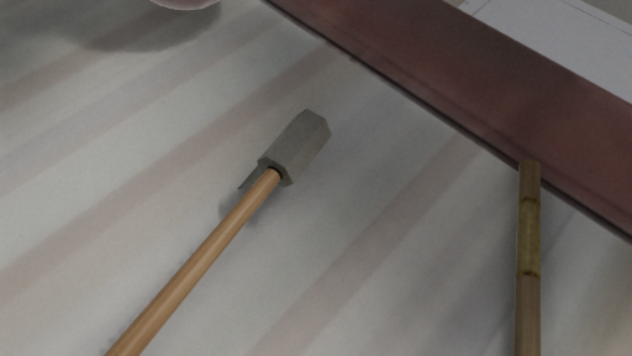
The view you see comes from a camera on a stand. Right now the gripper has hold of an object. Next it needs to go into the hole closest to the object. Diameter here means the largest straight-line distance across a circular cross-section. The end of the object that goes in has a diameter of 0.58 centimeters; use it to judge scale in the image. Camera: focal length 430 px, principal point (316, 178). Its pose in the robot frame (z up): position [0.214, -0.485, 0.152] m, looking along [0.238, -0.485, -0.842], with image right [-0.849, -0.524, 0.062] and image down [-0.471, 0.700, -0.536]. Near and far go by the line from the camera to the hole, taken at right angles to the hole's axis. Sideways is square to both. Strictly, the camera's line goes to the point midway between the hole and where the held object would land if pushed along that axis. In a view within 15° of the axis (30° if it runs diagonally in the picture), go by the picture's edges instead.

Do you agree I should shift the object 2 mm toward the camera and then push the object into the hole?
No. That move goes the wrong way. Swing the object's back end 4 degrees away from the camera, pivoting on its leading end. Move the object 2 mm away from the camera. Then slide it straight in.
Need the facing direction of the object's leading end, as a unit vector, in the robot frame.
[0.02, -1.00, -0.07]
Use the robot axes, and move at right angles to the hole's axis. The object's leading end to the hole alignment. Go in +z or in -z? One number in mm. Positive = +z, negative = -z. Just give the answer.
-1
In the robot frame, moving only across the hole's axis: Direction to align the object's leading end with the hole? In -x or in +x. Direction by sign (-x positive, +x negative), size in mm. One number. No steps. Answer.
-1
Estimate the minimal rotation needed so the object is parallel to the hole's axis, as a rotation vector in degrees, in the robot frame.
[-4, 0, -1]
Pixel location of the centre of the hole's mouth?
(275, 172)
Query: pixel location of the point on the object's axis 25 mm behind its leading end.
(227, 229)
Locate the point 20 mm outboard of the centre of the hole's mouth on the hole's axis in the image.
(239, 216)
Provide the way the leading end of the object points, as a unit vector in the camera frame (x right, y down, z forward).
[0.51, -0.67, 0.54]
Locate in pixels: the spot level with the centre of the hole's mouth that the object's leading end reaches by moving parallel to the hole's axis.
(276, 171)
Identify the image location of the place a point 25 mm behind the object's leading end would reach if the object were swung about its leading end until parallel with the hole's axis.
(227, 231)
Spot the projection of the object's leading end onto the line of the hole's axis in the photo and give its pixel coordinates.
(272, 175)
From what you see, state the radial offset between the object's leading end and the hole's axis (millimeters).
2 mm
